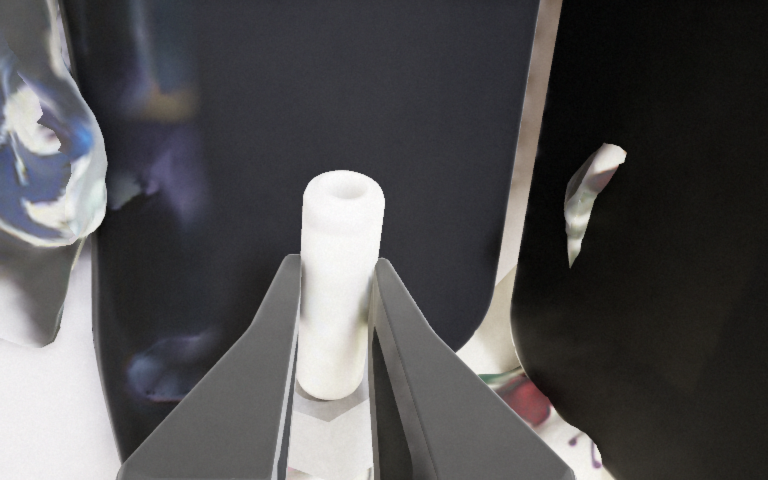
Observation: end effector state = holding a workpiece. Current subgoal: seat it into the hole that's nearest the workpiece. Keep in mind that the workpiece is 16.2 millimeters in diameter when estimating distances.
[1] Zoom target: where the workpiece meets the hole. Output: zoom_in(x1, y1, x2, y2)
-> zoom_in(130, 150, 460, 480)
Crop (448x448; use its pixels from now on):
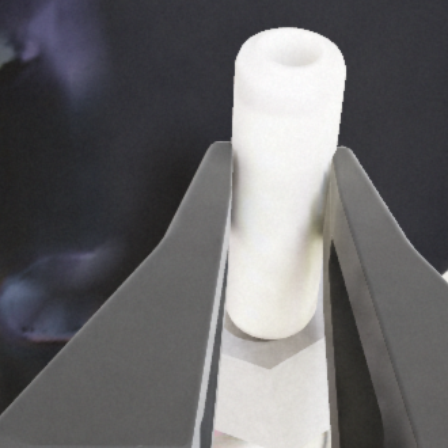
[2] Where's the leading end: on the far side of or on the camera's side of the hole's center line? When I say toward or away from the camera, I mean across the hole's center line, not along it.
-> Camera's side
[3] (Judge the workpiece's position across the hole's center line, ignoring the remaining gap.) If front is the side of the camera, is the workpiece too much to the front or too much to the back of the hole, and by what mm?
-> Too much to the front, 4.6 mm.
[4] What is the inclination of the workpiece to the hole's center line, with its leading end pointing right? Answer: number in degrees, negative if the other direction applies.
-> -10
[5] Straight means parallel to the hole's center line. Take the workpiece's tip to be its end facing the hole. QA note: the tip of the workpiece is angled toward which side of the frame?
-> Left
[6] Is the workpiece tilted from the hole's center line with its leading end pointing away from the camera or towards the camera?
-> Away
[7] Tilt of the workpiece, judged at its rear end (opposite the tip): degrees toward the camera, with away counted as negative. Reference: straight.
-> 2°
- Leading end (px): [269, 311]
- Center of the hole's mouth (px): [267, 301]
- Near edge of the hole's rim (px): [274, 340]
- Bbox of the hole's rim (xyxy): [216, 264, 317, 341]
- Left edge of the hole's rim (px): [216, 311]
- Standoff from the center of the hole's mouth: 2.5 mm
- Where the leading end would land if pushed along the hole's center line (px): [271, 320]
